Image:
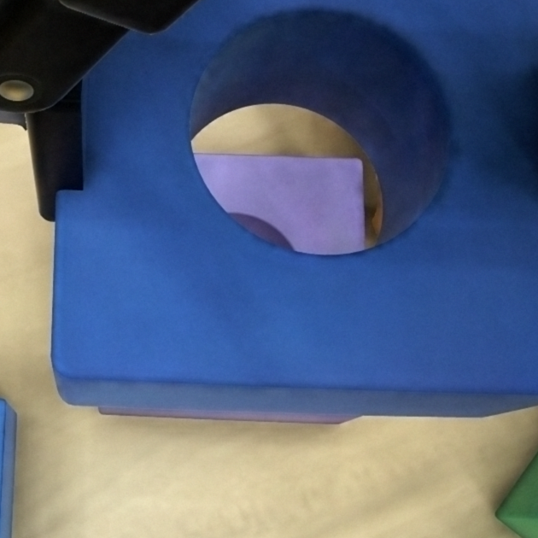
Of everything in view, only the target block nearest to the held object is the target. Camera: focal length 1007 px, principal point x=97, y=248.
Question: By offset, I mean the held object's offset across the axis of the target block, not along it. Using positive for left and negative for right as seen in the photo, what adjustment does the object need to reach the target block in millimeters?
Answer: -6.4 mm

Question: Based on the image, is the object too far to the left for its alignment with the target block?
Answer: Yes

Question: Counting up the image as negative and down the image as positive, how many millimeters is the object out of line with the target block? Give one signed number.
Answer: +11.4 mm

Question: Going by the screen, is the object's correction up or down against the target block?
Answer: The correction is up on the screen.
